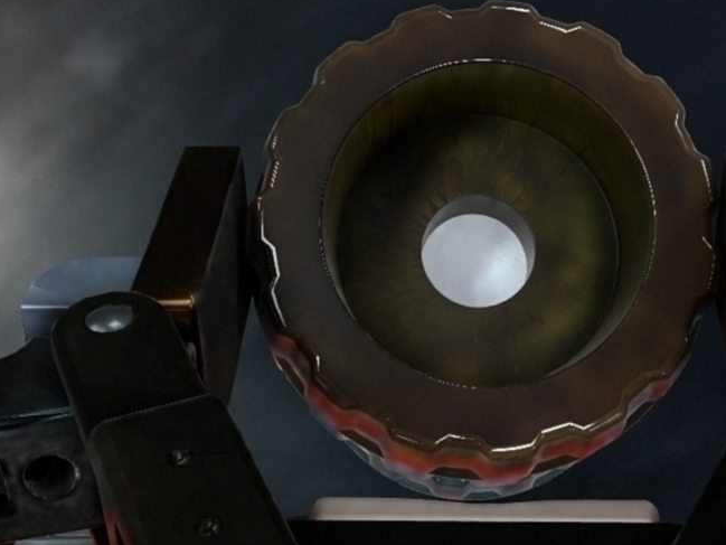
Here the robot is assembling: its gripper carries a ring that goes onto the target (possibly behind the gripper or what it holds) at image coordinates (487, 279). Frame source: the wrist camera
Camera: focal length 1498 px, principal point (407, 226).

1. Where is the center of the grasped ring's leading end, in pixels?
(472, 267)
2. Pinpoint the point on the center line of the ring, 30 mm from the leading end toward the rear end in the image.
(486, 223)
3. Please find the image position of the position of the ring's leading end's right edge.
(688, 268)
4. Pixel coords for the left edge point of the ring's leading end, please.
(255, 267)
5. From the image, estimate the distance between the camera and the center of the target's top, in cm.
21.9 cm
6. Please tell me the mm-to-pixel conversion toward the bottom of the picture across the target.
6.8
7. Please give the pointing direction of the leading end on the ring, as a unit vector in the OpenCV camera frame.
[-0.01, 0.21, 0.98]
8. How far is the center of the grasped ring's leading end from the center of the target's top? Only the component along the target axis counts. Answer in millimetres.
Can't tell exactly from nearly end-on: probably 0 to 23 mm. A look from the side would settle it.
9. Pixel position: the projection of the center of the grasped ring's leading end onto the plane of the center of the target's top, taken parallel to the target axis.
(470, 274)
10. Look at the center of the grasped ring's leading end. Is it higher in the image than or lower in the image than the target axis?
higher
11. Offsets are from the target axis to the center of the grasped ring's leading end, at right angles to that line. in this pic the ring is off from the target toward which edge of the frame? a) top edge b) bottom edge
a
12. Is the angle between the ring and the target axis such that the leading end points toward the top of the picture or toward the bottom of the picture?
down
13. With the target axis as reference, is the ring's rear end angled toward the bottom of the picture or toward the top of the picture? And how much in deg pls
up, 2 deg
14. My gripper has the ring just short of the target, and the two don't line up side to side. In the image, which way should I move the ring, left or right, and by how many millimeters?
Right, 2.5 mm
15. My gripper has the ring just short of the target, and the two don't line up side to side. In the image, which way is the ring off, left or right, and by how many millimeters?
Left, 2.5 mm
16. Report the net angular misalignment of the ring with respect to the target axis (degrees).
2 deg
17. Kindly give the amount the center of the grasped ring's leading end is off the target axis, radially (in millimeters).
2.6 mm
